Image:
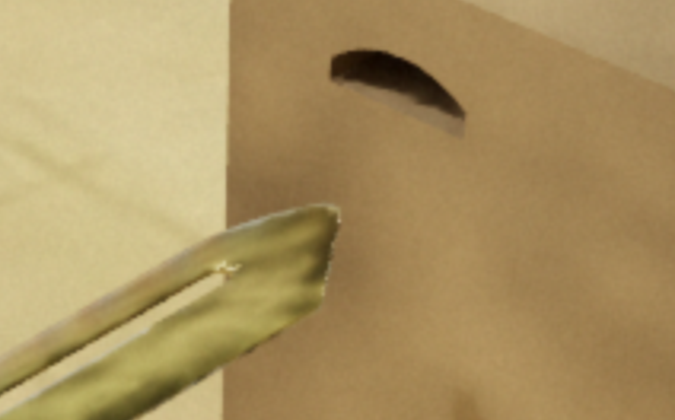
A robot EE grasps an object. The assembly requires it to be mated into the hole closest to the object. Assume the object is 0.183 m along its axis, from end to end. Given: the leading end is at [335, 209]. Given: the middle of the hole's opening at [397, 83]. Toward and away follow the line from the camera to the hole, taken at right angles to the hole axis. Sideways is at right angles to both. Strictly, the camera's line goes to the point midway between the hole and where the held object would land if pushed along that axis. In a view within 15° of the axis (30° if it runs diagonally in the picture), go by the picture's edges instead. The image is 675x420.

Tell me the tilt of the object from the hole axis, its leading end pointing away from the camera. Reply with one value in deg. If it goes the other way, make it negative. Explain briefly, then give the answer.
Leading end at [335, 209]
20 mm back along its center line: [100, 358]
If it were straight, that would be at [114, 346]
The difference has a component of 19.4 px further from the camera
At about 10.83 px/mm, that's 19.4 / 10.83 = 1.8 mm
Its tail end leans asin(1.8 / 20) = 5° that way, so its leading end points nearer to the camera
Final answer: -5

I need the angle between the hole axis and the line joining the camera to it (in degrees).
47

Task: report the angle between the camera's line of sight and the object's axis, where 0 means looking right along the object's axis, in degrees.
54

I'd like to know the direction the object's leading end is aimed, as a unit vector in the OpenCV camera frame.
[0.68, -0.43, 0.60]

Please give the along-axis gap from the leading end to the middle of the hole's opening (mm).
8.3

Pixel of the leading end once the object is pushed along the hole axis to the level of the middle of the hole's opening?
[421, 156]
